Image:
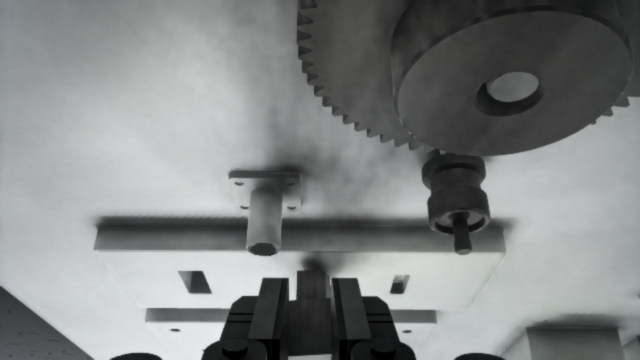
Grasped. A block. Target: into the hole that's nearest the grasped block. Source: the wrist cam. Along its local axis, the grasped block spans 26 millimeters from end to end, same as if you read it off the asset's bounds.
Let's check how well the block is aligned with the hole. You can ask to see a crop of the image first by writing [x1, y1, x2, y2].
[210, 180, 390, 360]
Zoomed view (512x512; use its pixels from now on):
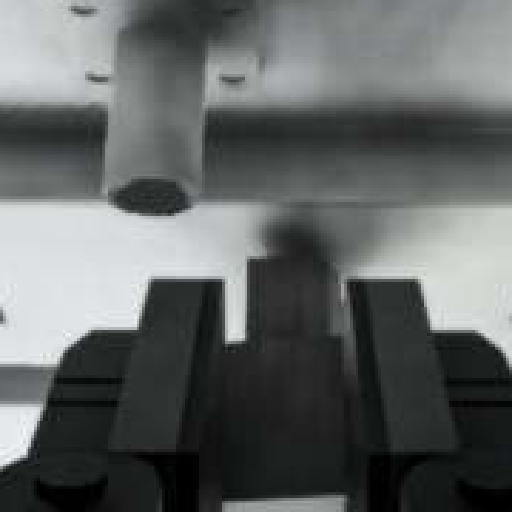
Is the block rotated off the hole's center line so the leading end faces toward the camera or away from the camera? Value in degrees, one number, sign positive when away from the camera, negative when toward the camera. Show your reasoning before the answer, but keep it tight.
If it were straight, the block would be seen about 69° from end-on
It's seen about 64° from end-on
Its back end leans 69 - 64 = 5° toward the camera, so its leading end points away from the camera
Final answer: 5
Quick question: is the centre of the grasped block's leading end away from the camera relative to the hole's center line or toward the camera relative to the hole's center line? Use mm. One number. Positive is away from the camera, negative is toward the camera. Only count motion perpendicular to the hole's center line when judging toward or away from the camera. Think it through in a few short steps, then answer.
Leading end at (301, 291), hole at (296, 294)
Gap along the axis ≈ 3.1 mm
Pushed straight in, it lands at (301, 264)
Its miss has a component of 30.4 px toward the camera
Scale that way ≈ 3.43 px/mm
Offset = 30.4 / 3.43 = 8.9 mm
Final answer: -8.9
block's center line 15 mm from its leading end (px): (300, 428)
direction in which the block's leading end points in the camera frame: [0.00, -0.81, 0.59]
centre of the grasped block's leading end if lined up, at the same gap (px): (295, 320)
